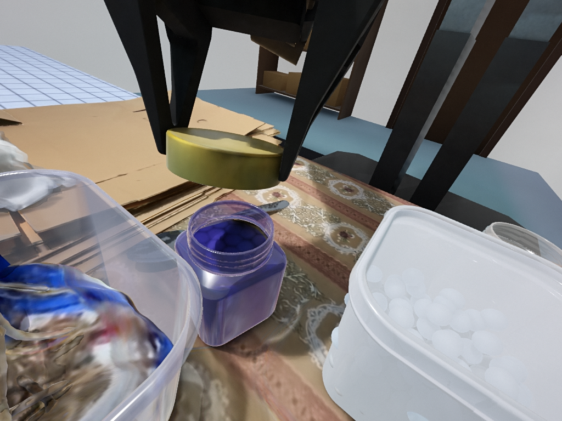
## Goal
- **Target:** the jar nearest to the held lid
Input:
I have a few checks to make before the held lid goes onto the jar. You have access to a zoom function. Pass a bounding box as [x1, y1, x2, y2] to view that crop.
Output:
[110, 110, 290, 290]
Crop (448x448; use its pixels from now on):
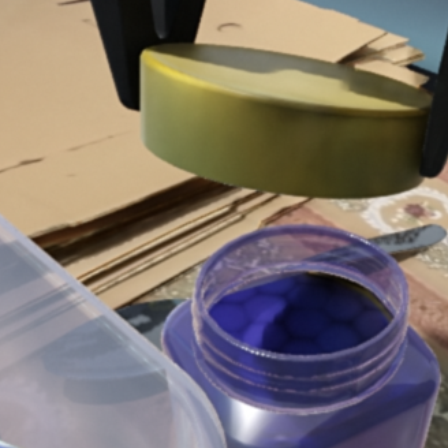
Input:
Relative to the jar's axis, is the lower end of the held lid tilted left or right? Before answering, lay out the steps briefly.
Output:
Lower end at (292, 149)
10 mm back along its center line: (297, 101)
If it were straight, that would be at (293, 103)
The difference has a component of 3.9 px right
At about 5.13 px/mm, that's 3.9 / 5.13 = 0.8 mm
Its upper end leans asin(0.8 / 10) = 5° that way, so its lower end points left
So: left
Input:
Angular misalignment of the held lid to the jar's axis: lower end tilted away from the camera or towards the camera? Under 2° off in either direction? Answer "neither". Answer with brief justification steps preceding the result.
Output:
If it were straight, the held lid would be seen about 63° from end-on
It's seen about 74° from end-on
Its upper end leans 74 - 63 = 11° away from the camera, so its lower end points towards the camera
So: towards
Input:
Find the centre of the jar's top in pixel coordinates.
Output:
(306, 282)
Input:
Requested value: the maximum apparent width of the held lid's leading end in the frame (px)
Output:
288
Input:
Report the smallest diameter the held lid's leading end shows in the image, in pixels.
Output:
78
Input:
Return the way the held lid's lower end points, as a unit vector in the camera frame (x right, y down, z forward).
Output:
[-0.20, 0.90, 0.39]
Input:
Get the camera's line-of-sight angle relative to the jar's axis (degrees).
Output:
50
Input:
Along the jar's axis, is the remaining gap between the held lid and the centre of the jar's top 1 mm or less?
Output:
no
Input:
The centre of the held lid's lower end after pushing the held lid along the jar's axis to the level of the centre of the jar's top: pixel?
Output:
(289, 282)
